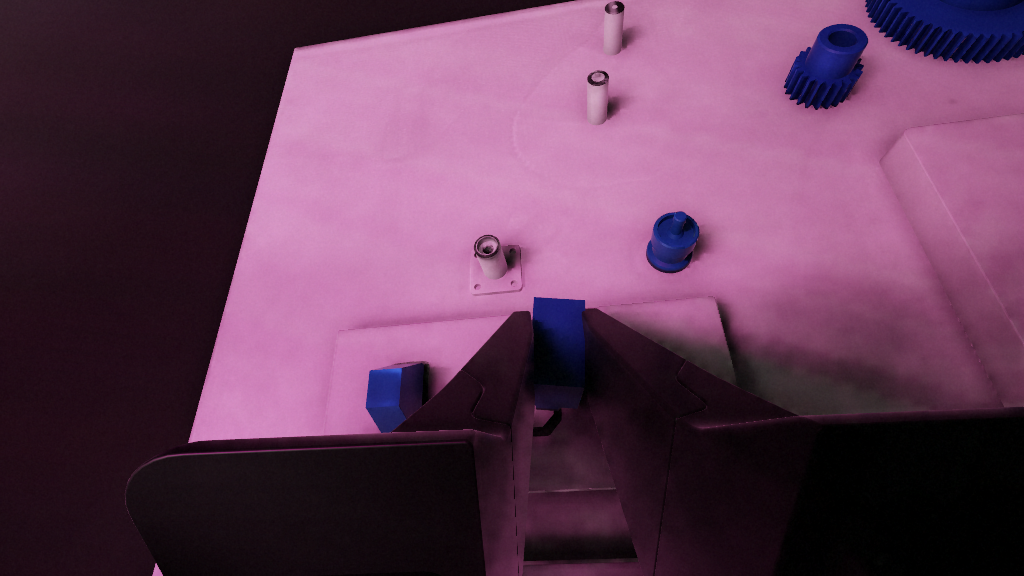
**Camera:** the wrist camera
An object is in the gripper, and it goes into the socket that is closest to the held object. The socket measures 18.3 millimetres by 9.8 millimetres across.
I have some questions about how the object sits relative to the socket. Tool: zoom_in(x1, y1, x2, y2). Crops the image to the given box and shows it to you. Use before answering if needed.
zoom_in(480, 320, 630, 470)
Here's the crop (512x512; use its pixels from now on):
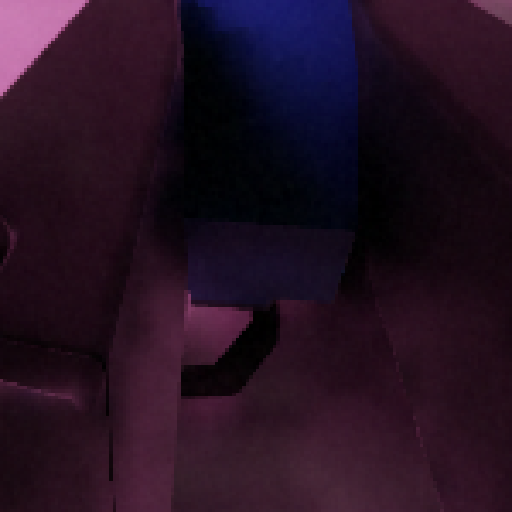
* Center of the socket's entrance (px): (187, 251)
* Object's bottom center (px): (245, 205)
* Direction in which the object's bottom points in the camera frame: [0.02, 0.51, 0.86]
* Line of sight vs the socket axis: 14 degrees
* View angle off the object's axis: 20 degrees
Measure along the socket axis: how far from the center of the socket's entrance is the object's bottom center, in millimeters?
Hard to tell from nearly end-on: roughly 0 to 9 mm. A look from the side would help.
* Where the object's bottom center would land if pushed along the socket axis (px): (248, 217)
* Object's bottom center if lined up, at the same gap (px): (182, 240)
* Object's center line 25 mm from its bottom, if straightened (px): (218, 108)
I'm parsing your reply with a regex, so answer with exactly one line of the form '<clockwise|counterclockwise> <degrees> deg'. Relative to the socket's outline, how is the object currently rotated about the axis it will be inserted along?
clockwise 6 deg
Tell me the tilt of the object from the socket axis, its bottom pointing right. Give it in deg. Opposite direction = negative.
-7
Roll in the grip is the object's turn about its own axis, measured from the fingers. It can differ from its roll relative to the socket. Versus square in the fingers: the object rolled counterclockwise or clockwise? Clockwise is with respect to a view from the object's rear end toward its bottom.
Clockwise
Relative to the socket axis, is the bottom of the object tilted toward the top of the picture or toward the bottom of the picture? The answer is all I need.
Down
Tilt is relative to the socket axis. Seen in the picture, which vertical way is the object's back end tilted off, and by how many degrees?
Up, 5°
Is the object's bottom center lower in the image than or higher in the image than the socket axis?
Higher
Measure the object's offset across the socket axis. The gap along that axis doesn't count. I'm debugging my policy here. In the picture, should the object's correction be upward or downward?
Downward
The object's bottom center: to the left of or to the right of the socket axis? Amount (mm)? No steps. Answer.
Right, 5 mm
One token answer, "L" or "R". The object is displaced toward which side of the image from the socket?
R
